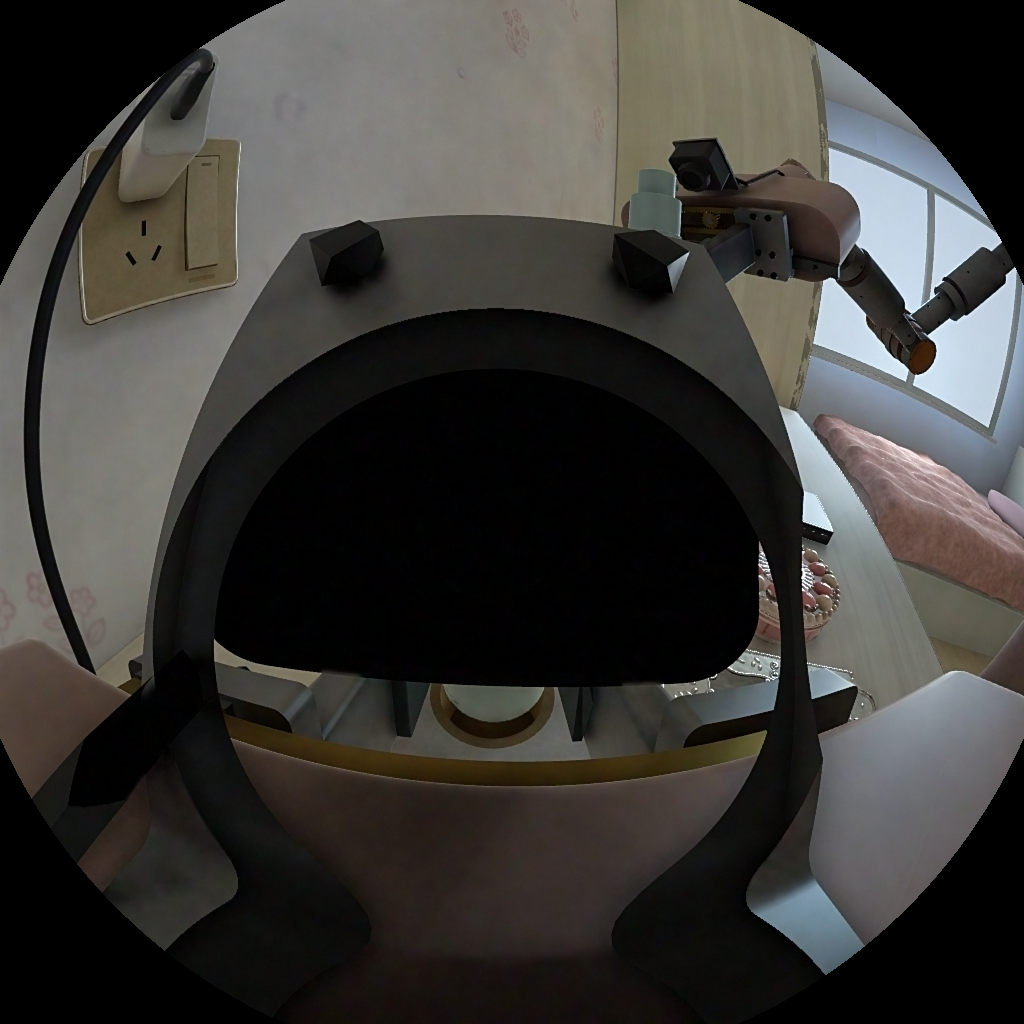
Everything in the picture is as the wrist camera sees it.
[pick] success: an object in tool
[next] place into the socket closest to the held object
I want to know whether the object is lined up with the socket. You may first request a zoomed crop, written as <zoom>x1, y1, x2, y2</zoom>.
<zoom>360, 590, 570, 800</zoom>
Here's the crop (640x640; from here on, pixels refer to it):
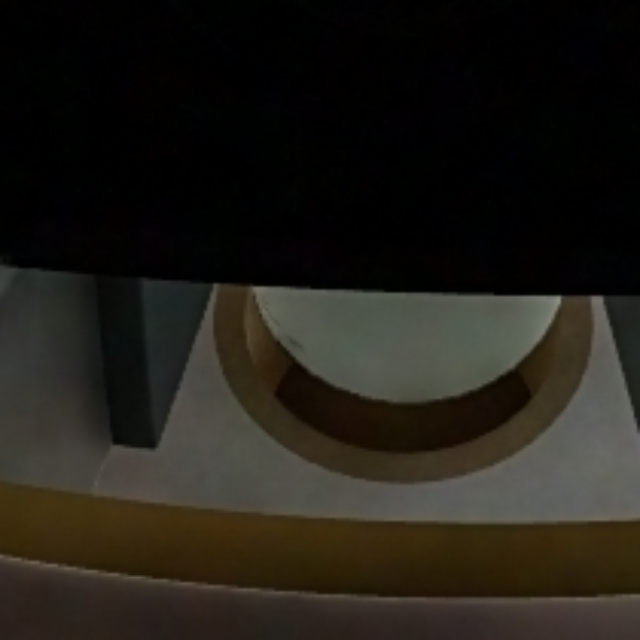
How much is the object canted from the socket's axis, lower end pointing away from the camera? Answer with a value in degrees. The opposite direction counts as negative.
10.8
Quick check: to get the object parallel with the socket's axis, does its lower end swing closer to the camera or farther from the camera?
Closer
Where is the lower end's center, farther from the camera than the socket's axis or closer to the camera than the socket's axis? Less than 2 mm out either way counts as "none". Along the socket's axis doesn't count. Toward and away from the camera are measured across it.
Farther
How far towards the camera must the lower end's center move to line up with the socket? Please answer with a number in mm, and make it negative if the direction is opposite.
3.2
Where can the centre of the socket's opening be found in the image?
(403, 312)
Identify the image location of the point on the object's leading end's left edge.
(250, 254)
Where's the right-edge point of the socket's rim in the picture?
(561, 311)
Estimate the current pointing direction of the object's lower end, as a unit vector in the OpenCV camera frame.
[-0.05, 0.73, 0.69]
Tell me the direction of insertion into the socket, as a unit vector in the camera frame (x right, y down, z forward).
[-0.04, 0.84, 0.54]
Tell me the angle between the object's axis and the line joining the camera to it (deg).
22.4
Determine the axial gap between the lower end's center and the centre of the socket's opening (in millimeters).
5.8
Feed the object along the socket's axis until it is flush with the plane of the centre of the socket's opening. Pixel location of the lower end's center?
(407, 288)
